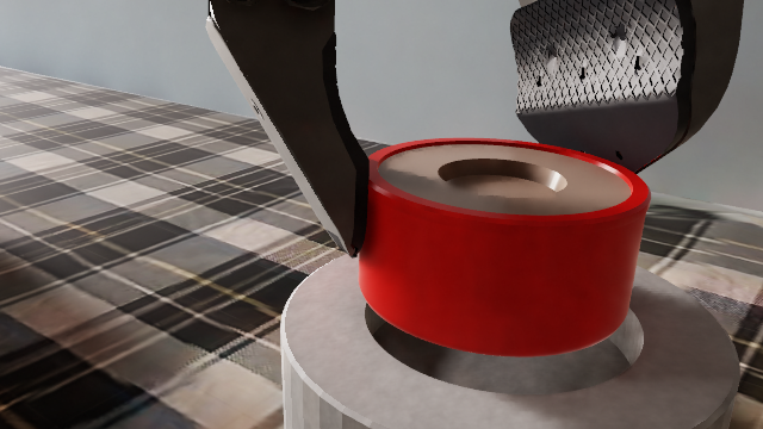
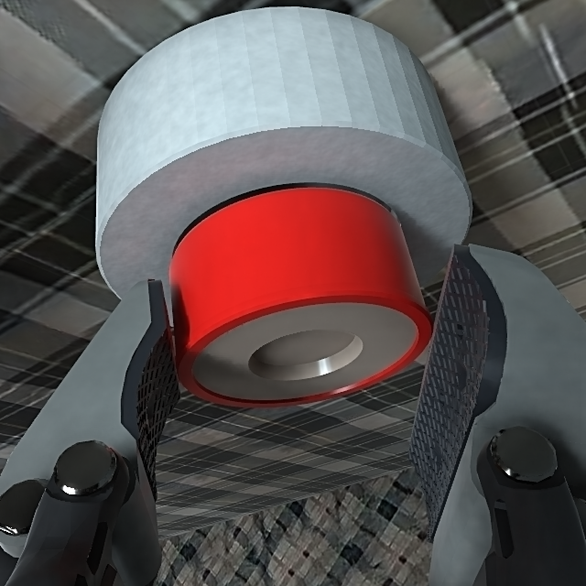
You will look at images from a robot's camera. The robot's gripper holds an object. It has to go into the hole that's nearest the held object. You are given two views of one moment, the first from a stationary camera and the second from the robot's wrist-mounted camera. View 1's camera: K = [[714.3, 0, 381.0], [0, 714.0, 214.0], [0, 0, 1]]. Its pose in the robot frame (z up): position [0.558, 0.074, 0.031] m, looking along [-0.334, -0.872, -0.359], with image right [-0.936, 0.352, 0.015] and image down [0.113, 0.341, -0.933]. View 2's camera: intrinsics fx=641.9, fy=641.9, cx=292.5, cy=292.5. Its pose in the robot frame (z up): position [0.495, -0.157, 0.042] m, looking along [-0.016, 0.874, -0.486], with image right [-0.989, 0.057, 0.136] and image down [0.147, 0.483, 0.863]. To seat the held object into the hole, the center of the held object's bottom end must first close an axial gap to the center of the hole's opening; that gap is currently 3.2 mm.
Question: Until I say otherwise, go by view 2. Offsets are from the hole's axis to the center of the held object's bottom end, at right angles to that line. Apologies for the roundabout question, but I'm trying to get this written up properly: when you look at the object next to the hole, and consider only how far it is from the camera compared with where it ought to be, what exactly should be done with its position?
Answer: Move it farther from the camera

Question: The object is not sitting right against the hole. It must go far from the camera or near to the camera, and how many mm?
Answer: Far from the camera, by 3.9 mm.

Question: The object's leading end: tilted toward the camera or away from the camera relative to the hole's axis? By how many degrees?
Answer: 0.3 degrees away

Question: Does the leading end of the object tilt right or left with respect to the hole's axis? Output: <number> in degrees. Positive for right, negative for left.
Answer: -1.8

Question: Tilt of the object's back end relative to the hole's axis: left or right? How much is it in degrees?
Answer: 1.8 degrees right

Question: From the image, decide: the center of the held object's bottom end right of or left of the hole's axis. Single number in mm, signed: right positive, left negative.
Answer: -0.4

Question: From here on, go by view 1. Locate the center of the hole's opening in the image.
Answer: (500, 314)

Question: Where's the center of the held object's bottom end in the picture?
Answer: (489, 291)

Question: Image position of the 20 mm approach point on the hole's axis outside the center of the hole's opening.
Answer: (508, 218)

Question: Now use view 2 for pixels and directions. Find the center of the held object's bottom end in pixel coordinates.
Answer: (287, 259)

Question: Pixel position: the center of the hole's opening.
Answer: (288, 257)

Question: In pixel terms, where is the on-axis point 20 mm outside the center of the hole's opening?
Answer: (300, 334)

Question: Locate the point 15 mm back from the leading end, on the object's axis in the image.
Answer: (298, 319)

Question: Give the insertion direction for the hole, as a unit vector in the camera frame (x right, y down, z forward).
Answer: [-0.14, -0.86, 0.49]

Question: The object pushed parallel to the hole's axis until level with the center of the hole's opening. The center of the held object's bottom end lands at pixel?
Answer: (285, 248)

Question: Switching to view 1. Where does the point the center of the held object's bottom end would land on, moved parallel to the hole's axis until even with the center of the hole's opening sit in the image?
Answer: (488, 305)
